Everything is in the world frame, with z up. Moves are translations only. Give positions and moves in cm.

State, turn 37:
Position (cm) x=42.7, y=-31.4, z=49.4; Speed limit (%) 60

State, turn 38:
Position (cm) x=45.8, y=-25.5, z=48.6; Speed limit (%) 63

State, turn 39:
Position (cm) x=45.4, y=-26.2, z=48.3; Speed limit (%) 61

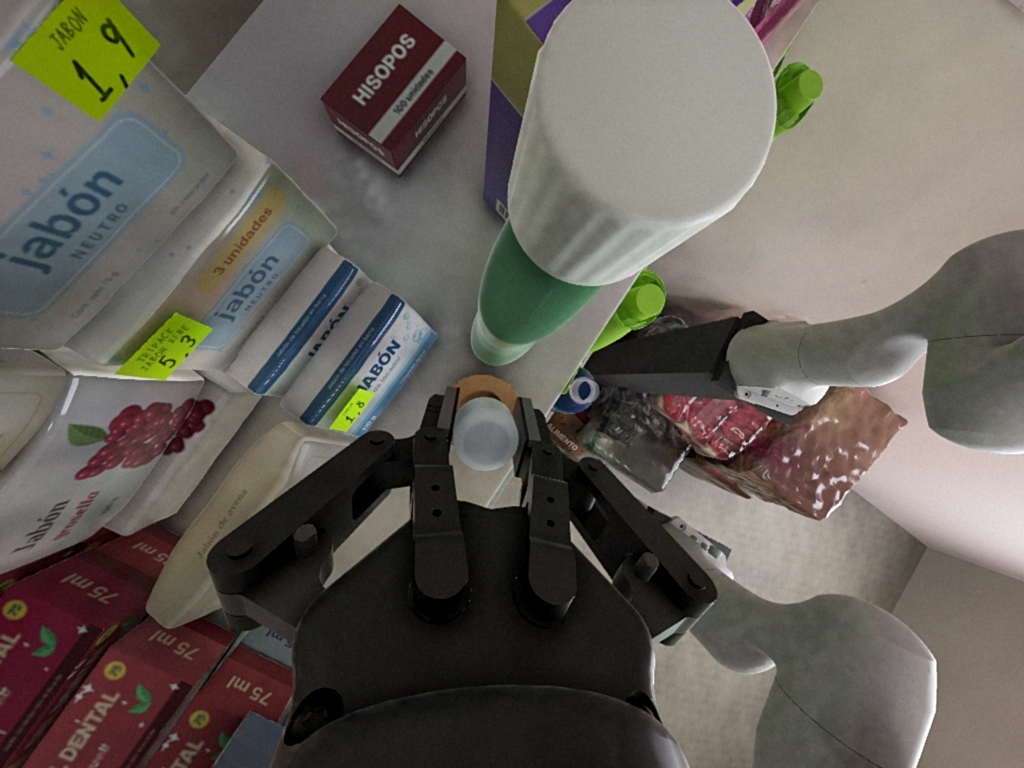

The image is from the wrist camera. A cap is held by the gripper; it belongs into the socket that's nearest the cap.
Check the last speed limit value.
61%
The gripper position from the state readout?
x=45.4, y=-26.2, z=48.3
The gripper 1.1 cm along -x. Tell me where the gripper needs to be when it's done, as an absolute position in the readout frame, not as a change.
x=44.3, y=-26.2, z=48.3
